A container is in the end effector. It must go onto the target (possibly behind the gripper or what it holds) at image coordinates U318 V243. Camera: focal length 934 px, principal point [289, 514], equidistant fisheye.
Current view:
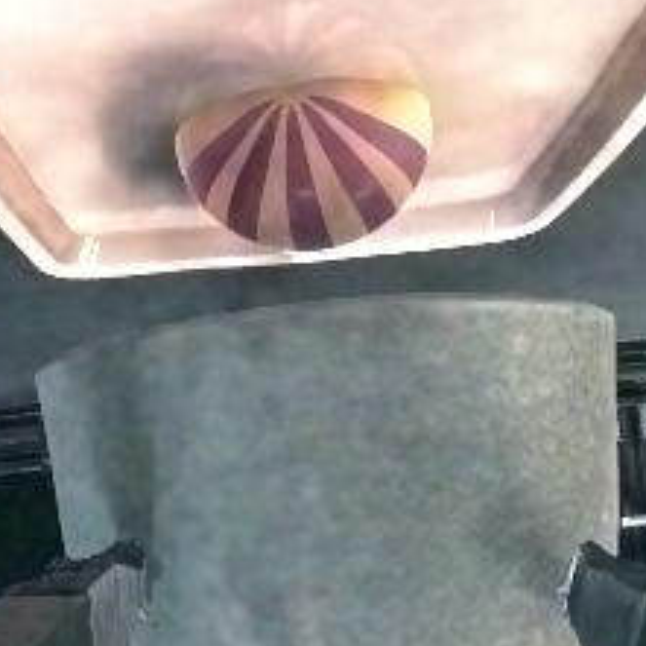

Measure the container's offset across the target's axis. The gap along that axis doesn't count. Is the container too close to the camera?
No.
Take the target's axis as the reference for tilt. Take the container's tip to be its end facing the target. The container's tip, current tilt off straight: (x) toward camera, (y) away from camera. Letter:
x
